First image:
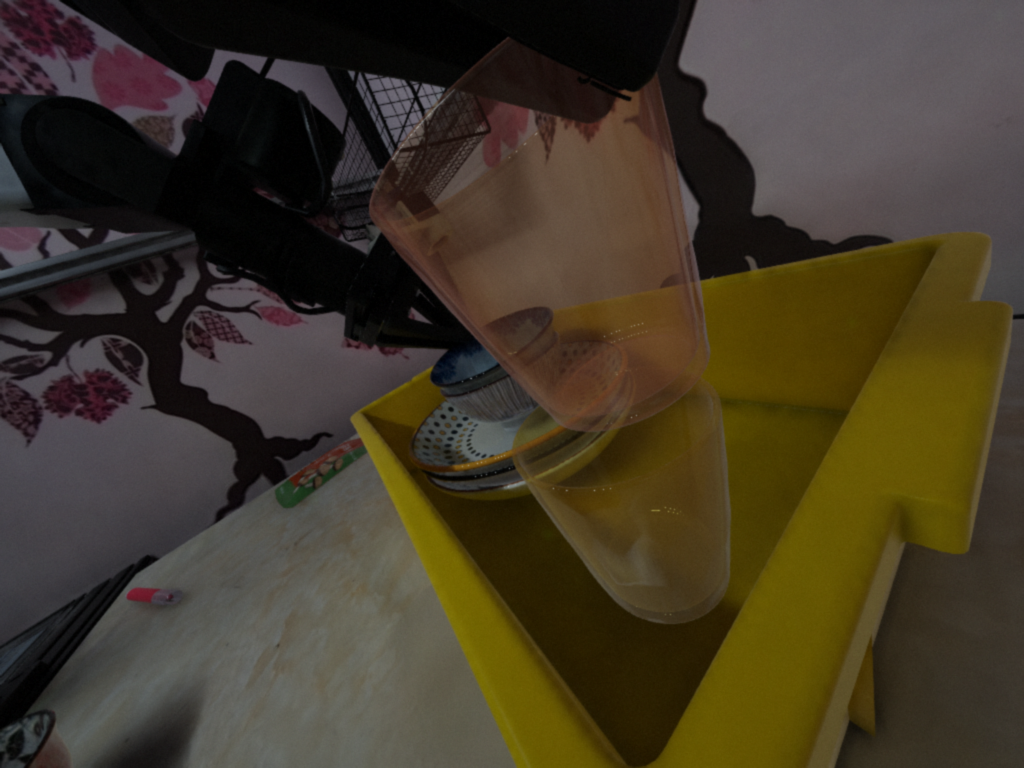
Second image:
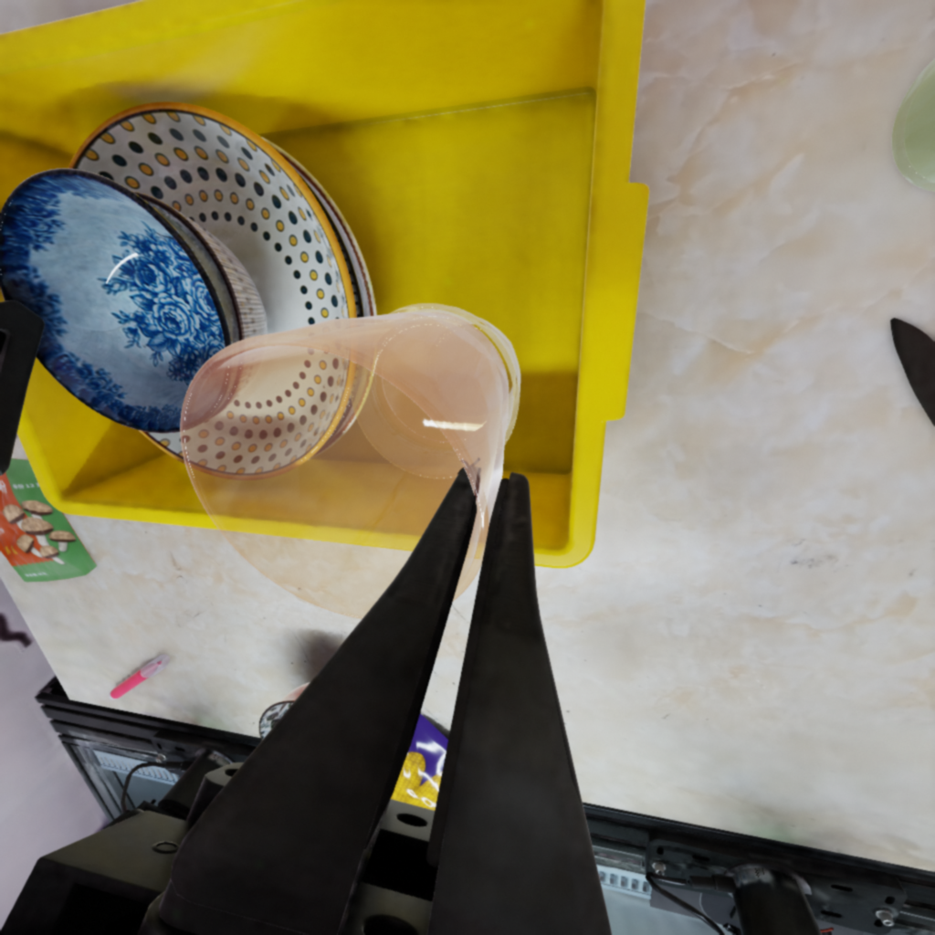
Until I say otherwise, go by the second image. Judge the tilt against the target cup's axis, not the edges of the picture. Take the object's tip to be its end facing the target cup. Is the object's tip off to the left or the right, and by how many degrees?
The right, 2°
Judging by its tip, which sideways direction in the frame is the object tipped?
Right
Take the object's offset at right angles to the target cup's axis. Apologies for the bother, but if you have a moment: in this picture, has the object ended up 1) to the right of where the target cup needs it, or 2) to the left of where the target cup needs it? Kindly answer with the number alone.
1
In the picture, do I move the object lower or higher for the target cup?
Move it lower in the picture.
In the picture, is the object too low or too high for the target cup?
It's too high in the picture.
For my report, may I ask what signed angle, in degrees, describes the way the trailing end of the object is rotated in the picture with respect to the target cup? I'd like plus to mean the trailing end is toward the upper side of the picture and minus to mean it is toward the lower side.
-9°
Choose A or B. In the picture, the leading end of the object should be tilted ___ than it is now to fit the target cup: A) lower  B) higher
A
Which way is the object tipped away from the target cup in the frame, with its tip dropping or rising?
rising
